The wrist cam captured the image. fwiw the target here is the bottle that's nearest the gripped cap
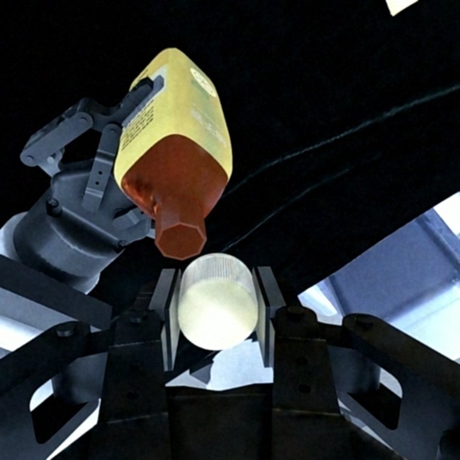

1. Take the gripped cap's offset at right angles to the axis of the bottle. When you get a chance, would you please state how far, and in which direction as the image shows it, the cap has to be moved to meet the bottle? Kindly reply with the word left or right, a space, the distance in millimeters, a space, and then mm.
left 14 mm
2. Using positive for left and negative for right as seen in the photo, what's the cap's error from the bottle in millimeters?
-14 mm
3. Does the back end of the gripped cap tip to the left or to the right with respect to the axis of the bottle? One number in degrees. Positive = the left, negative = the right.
+4
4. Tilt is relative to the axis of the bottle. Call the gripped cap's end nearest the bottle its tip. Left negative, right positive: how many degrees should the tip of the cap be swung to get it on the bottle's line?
-4°
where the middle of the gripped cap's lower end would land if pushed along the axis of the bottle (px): [210, 239]
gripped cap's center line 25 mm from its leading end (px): [218, 315]
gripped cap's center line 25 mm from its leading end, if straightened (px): [225, 336]
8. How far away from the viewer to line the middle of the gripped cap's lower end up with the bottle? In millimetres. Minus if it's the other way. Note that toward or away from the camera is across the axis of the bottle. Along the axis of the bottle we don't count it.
-1
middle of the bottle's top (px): [181, 242]
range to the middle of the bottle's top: 18.6 cm
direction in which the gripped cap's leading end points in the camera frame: [-0.04, -0.28, 0.96]
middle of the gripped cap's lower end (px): [217, 286]
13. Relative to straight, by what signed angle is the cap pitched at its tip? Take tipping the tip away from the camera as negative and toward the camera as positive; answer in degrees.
-24°
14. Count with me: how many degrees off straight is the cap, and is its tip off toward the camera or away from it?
24 degrees, away from the camera.
